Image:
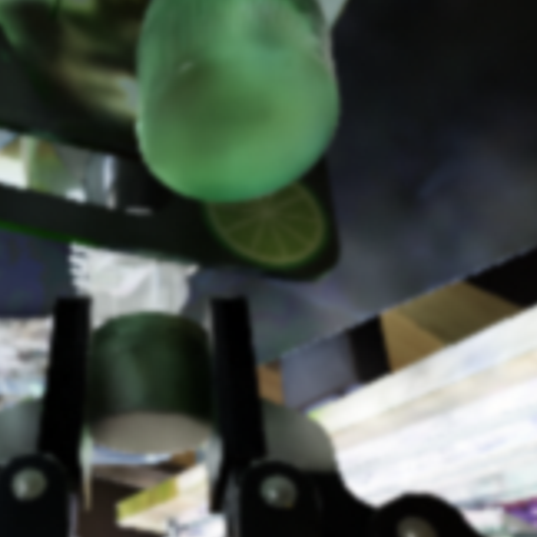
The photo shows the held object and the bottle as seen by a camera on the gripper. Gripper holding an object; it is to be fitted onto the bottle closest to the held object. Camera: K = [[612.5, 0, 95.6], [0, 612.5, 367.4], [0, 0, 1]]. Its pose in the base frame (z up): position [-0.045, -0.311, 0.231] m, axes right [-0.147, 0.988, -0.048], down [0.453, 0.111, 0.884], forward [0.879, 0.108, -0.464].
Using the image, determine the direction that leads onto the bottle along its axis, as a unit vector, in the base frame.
[0.00, 0.00, -1.00]

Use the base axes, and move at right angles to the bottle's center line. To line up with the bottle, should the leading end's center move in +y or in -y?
-y

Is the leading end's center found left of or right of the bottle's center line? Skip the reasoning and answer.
right

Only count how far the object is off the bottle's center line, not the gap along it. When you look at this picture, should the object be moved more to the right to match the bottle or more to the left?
left

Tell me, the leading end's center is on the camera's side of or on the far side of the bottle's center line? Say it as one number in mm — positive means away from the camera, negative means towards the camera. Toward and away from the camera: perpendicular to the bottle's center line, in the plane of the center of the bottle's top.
-1.7

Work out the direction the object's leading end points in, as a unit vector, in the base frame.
[-0.01, 0.00, -1.00]

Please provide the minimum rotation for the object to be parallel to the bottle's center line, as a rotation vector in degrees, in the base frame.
[0, 0, 0]

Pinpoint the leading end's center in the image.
(149, 343)

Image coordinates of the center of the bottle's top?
(131, 335)

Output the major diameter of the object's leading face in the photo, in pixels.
122

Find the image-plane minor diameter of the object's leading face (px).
60

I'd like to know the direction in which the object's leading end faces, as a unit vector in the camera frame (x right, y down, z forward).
[0.05, -0.89, 0.46]

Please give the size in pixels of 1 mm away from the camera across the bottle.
2.4

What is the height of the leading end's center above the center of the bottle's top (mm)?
3.0

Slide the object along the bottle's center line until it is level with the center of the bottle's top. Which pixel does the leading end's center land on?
(150, 331)

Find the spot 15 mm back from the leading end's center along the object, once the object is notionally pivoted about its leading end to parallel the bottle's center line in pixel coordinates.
(149, 410)

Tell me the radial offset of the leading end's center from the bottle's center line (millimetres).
4.2
